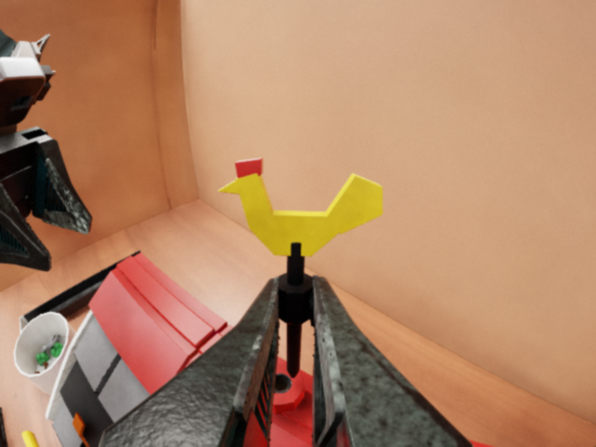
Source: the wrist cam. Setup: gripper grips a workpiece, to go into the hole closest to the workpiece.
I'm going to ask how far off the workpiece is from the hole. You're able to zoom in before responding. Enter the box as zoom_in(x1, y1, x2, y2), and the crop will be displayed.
zoom_in(230, 320, 330, 420)
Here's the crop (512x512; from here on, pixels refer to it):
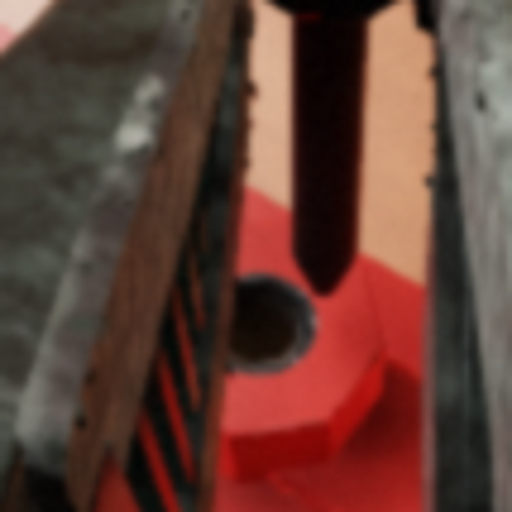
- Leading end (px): (323, 288)
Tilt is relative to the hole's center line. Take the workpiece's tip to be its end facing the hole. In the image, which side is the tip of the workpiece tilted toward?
Left
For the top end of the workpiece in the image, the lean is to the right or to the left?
right
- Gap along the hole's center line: 4 mm
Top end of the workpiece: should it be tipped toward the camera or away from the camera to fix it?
toward
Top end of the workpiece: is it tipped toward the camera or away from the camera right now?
away
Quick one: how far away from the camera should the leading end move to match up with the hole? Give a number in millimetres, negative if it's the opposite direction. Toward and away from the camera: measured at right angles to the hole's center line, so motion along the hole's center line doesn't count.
-2
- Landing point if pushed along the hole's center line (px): (323, 303)
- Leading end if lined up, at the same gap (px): (256, 308)
